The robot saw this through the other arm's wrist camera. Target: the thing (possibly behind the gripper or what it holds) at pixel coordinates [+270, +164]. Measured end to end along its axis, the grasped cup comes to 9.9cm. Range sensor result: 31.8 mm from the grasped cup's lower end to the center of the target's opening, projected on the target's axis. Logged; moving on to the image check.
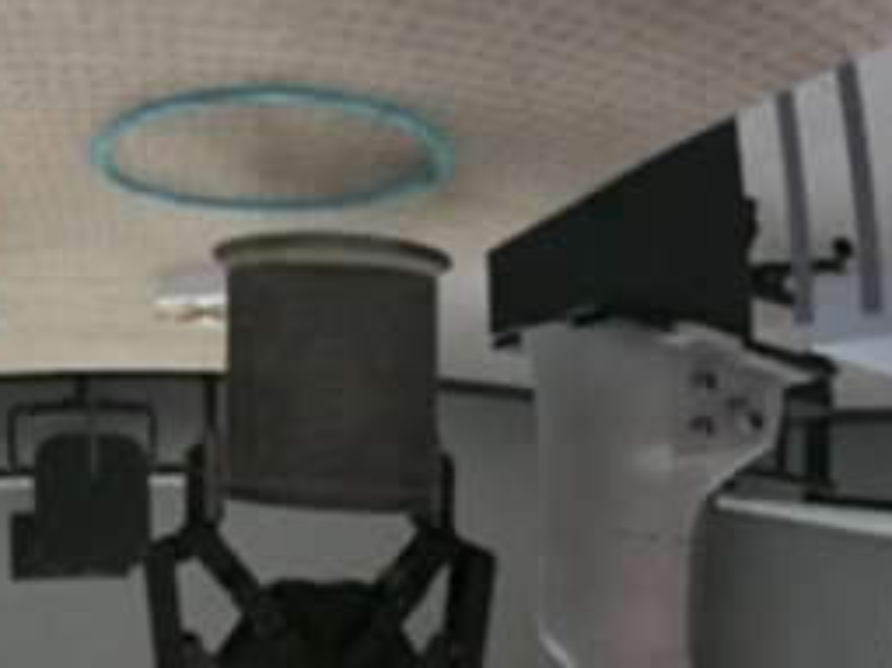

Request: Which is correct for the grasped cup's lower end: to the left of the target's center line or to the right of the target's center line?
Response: right
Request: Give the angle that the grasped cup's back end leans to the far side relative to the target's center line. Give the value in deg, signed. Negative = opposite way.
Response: 6.8
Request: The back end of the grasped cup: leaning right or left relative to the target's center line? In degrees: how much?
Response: 1.3° left
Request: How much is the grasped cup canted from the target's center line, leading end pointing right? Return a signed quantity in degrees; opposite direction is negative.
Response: 1.3
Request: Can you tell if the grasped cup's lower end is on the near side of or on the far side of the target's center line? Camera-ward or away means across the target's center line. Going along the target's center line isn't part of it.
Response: far side
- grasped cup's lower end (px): [332, 250]
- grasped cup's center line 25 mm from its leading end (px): [332, 313]
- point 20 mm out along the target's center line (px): [272, 212]
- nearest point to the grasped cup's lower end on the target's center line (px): [273, 241]
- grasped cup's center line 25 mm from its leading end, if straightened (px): [333, 312]
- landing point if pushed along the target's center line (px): [329, 175]
